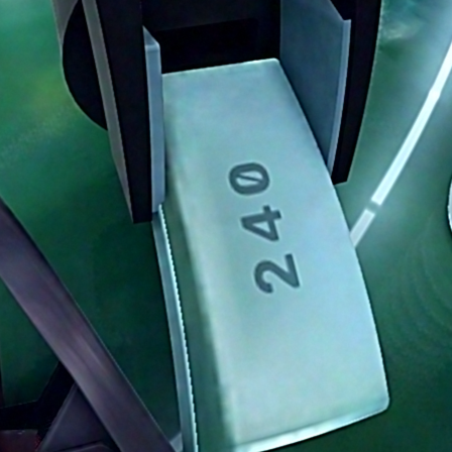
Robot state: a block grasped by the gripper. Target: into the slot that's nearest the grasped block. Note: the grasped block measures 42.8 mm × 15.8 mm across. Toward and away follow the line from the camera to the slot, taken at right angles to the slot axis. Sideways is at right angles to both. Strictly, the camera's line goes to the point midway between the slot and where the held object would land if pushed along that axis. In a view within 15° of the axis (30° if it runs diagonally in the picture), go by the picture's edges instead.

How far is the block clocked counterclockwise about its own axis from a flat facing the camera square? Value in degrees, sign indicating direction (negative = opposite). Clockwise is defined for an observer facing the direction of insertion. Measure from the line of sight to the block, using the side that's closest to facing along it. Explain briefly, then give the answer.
Across its leading end, its midline runs from (127, 94) to (272, 73)
Square to the camera, that would run from (131, 111) to (273, 55)
So it's rolled about 21° clockwise
So: -21

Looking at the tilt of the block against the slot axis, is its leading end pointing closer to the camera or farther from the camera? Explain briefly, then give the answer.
If it were straight, the block would be seen about 43° from end-on
It's seen about 55° from end-on
Its rear end leans 55 - 43 = 12° farther from the camera, so its leading end points closer to the camera
So: Closer

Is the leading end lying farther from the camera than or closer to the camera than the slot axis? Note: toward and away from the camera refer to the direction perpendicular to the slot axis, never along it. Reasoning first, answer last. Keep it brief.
Leading end at (202, 83), slot at (187, 52)
Gap along the axis ≈ 11.4 mm
Pushed straight in, it lands at (190, 59)
Its miss has a component of 7.6 px farther from the camera
Scale that way ≈ 2.75 px/mm
Offset = 7.6 / 2.75 = 2.8 mm
So: Farther

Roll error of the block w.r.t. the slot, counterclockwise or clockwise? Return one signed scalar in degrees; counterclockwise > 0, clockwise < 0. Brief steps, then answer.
Across its leading end, its midline runs from (127, 94) to (272, 73)
Matched to the slot, that would run from (127, 96) to (272, 72)
So it's rolled about 1° clockwise
So: -1

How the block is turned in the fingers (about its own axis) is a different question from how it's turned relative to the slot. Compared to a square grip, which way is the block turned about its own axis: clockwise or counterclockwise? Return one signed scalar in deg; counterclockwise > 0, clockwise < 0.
1
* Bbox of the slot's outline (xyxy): [110, 17, 258, 87]
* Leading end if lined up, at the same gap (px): (199, 76)
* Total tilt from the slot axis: 13°
